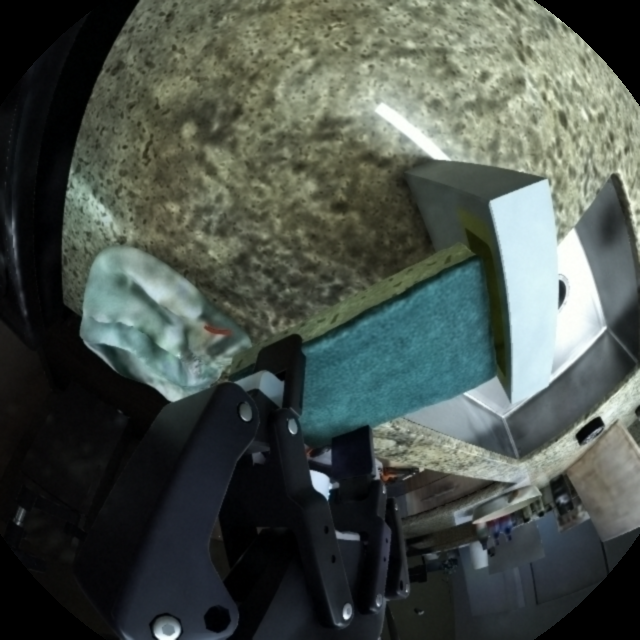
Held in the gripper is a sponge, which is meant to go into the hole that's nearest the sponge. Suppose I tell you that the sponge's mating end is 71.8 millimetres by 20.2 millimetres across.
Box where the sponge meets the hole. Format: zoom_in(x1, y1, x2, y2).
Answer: zoom_in(270, 210, 540, 480)
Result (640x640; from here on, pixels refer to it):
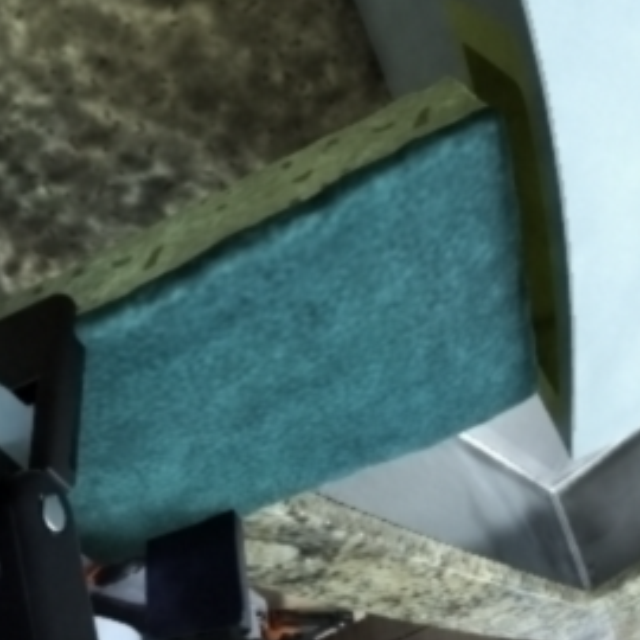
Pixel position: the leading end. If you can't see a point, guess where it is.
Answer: [512, 247]
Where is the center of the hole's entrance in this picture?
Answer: [523, 237]
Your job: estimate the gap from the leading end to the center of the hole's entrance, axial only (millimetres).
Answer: 2.0
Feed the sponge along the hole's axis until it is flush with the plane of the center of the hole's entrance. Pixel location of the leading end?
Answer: [521, 243]
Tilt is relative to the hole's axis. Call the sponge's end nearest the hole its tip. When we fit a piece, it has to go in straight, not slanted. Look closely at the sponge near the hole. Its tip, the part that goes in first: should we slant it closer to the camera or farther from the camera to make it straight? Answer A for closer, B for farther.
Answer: A
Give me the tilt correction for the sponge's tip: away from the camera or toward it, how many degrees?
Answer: Toward the camera, 2°
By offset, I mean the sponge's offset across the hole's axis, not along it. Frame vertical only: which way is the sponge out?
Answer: Toward the bottom
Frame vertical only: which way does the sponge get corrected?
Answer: Toward the top
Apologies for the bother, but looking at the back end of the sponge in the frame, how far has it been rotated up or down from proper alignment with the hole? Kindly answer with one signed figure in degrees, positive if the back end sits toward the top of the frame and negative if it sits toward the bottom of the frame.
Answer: -3°
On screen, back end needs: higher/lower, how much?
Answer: Higher, 3°
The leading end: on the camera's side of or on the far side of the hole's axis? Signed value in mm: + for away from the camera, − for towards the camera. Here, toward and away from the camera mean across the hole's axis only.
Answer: +3.2
